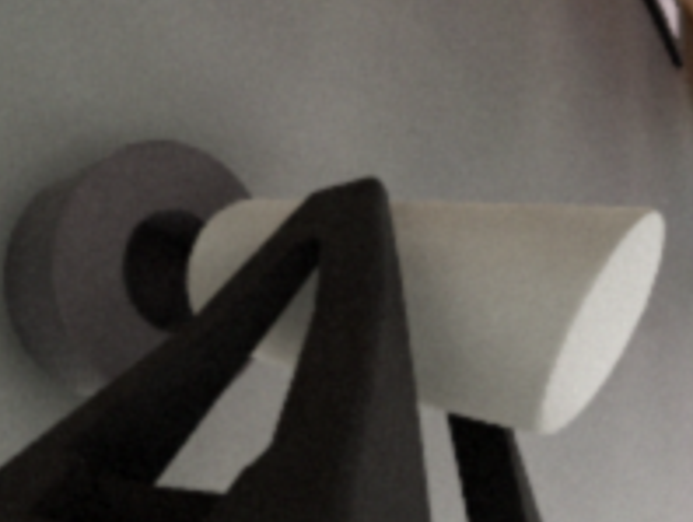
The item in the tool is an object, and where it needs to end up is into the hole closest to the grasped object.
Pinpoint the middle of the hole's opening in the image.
(177, 270)
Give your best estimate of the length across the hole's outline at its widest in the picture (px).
125 px
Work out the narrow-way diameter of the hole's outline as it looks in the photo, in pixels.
103 px
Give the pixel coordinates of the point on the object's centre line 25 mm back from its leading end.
(326, 287)
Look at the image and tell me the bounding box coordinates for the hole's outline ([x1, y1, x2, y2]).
[123, 209, 226, 333]
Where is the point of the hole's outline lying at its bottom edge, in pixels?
(187, 333)
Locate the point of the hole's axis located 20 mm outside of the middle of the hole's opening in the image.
(220, 263)
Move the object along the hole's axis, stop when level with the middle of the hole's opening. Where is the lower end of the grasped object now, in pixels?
(149, 289)
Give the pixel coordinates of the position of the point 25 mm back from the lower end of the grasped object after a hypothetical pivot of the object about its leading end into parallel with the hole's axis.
(331, 264)
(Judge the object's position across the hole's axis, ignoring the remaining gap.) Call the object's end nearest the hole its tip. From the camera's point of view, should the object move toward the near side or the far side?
Toward the far side.
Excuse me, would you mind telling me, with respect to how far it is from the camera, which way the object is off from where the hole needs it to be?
Too near the camera
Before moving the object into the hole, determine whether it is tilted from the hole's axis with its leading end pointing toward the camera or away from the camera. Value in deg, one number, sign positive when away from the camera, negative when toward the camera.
4
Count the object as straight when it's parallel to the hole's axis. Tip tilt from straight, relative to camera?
4° away from the camera.
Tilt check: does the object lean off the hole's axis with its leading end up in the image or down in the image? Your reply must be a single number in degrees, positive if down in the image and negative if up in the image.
-10
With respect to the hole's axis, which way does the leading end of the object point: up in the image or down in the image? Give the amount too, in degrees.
Up, 10°
